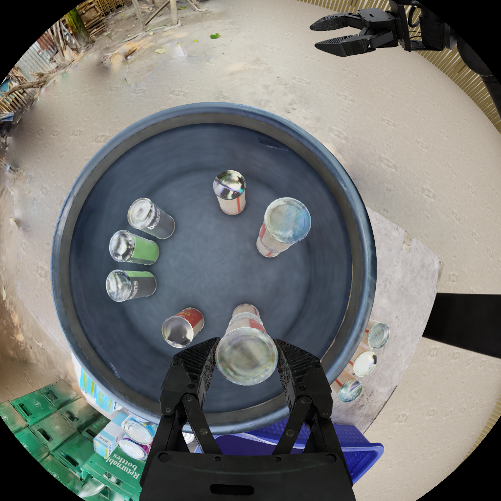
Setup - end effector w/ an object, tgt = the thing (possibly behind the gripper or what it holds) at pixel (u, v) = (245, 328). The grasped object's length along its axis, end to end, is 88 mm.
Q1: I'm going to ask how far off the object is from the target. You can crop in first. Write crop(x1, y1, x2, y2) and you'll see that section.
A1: crop(180, 280, 300, 400)
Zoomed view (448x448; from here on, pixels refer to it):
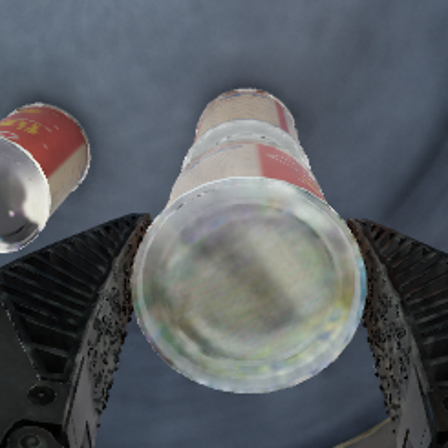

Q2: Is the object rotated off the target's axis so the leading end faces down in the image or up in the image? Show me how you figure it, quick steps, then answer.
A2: Leading end at (246, 214)
50 mm back along its center line: (247, 249)
If it were straight, that would be at (246, 268)
The difference has a component of 18.8 px up in the image
At about 3.42 px/mm, that's 18.8 / 3.42 = 5.5 mm
Its tail end leans asin(5.5 / 50) = 6° that way, so its leading end points down in the image
=> Down

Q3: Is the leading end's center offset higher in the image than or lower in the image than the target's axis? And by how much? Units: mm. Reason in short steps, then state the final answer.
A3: Leading end at (246, 214), target at (246, 182)
Gap along the axis ≈ 49.7 mm
Pushed straight on, it lands at (246, 176)
Its miss has a component of 5.9 px up in the image
Scale that way ≈ 2.43 px/mm
Offset = 5.9 / 2.43 = 2.4 mm
=> Higher, 2.4 mm

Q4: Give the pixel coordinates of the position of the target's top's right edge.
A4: (312, 181)

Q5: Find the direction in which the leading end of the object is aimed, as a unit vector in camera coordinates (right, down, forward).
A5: [-0.03, 0.22, 0.97]

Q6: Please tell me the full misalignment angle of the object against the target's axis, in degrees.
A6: 6°
